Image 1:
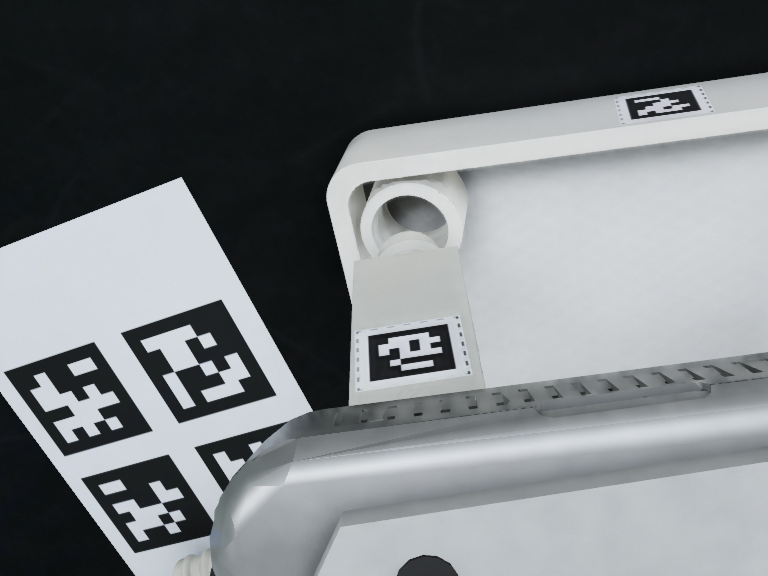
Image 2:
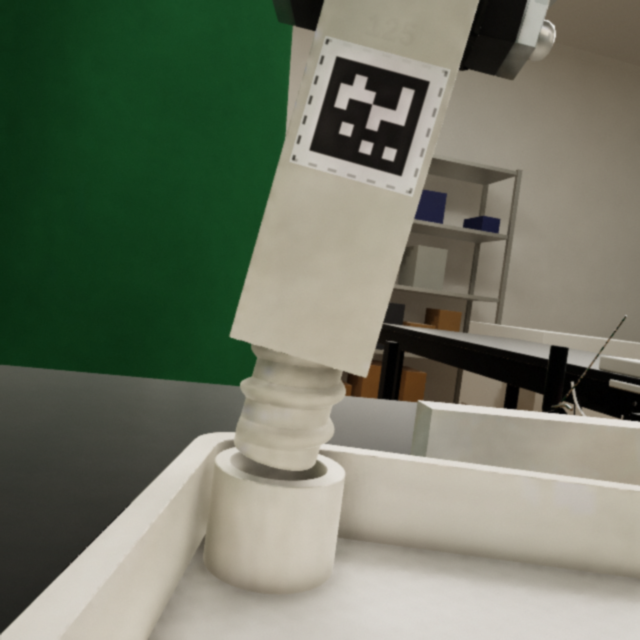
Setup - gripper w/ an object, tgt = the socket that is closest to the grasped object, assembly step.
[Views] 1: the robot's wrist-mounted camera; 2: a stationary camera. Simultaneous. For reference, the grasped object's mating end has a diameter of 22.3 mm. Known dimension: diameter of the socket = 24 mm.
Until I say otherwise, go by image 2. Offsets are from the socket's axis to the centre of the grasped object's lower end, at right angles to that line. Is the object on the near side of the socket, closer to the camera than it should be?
Yes

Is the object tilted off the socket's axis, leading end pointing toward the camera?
No

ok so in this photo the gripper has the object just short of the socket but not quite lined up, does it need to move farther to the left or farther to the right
farther to the right

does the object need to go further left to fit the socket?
no

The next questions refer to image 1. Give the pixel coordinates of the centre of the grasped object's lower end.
(409, 258)

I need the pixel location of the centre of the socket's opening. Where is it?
(409, 230)

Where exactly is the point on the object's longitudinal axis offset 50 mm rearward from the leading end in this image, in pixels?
(416, 342)

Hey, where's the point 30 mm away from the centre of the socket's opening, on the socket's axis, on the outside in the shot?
(397, 275)

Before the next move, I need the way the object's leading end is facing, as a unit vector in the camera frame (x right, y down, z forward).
[-0.01, -0.48, 0.88]

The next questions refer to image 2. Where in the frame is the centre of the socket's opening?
(279, 463)

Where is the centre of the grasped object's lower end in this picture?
(273, 454)

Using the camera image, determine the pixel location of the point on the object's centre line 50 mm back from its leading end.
(333, 251)

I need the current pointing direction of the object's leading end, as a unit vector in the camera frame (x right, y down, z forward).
[-0.28, 0.96, 0.06]

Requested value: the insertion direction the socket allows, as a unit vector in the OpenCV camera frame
[-0.13, 0.99, 0.04]

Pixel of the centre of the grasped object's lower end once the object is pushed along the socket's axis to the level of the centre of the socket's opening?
(271, 472)

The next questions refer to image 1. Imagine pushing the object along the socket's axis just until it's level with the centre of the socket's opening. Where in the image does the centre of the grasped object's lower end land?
(410, 252)

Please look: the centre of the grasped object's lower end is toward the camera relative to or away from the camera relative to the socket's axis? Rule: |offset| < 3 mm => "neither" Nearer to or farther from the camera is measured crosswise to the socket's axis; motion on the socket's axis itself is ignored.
Away

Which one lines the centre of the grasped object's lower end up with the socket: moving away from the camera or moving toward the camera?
Toward
